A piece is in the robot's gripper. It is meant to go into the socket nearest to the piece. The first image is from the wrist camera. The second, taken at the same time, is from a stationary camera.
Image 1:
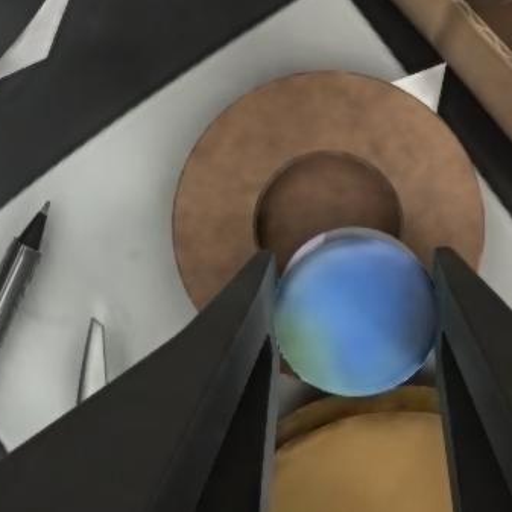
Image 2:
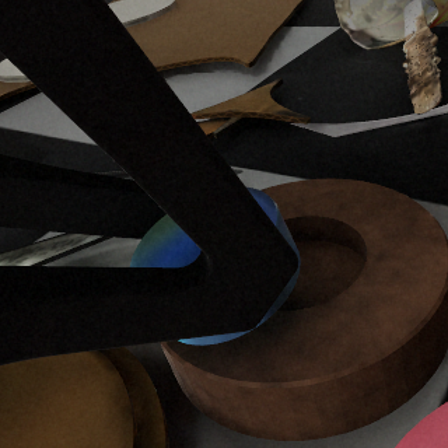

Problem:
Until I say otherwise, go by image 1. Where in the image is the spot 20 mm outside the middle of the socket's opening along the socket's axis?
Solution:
[328, 221]
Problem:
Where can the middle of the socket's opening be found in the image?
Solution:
[328, 225]
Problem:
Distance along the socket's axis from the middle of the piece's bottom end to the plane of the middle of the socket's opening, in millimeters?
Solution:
5 mm
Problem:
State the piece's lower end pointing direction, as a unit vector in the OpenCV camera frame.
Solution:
[-0.05, -0.01, 1.00]
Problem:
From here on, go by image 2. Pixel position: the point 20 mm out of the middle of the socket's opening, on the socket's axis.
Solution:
[275, 176]
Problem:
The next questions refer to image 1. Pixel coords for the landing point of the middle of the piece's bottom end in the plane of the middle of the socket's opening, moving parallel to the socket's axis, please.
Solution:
[353, 300]
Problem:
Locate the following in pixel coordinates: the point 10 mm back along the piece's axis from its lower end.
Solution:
[356, 317]
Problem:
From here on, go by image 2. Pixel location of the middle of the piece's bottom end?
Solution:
[229, 282]
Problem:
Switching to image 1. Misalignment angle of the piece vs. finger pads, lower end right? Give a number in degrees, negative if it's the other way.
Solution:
-3
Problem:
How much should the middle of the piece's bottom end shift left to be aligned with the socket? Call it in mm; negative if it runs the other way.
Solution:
5
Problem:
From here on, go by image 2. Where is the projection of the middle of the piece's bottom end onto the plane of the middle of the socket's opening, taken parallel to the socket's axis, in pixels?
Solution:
[235, 300]
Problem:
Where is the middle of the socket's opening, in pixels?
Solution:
[295, 258]
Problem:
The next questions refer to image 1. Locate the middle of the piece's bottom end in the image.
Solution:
[354, 302]
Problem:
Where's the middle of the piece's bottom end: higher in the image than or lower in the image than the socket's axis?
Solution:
Lower
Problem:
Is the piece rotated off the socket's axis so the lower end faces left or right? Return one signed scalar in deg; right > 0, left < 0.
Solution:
0
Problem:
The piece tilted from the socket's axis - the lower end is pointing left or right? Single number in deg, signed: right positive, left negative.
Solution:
0
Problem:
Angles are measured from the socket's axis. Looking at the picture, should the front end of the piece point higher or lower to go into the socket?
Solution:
lower
